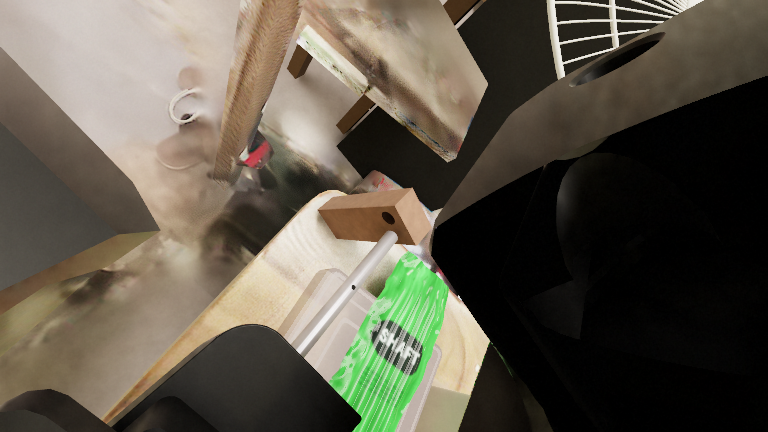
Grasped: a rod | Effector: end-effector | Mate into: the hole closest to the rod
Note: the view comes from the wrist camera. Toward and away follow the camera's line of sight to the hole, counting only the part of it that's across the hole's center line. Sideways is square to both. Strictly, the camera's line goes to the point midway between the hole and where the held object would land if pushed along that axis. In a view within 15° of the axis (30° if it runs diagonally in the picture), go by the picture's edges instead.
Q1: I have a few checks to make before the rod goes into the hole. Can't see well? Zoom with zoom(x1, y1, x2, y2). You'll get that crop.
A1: zoom(340, 170, 440, 270)
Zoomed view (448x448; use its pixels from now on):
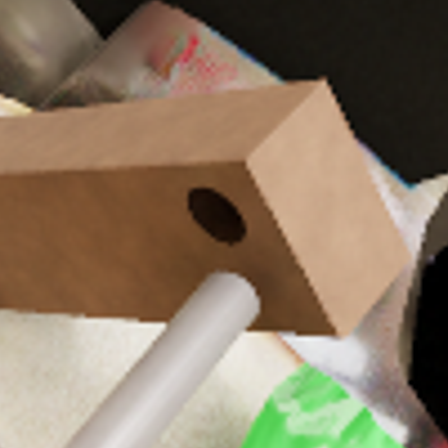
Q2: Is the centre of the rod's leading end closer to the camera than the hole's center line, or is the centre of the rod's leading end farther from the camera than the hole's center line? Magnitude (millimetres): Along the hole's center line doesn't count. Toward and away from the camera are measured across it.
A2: 2 mm farther
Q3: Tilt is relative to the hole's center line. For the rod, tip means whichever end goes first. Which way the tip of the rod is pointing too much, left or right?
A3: It points too much to the left.
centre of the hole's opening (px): [216, 215]
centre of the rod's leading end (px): [236, 290]
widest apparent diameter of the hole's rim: 72 px
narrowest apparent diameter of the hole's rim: 39 px
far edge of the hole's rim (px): [203, 230]
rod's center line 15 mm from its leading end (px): [171, 369]
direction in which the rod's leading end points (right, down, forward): [0.53, -0.58, 0.61]
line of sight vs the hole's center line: 57 deg
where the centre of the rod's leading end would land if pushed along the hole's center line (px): [256, 268]
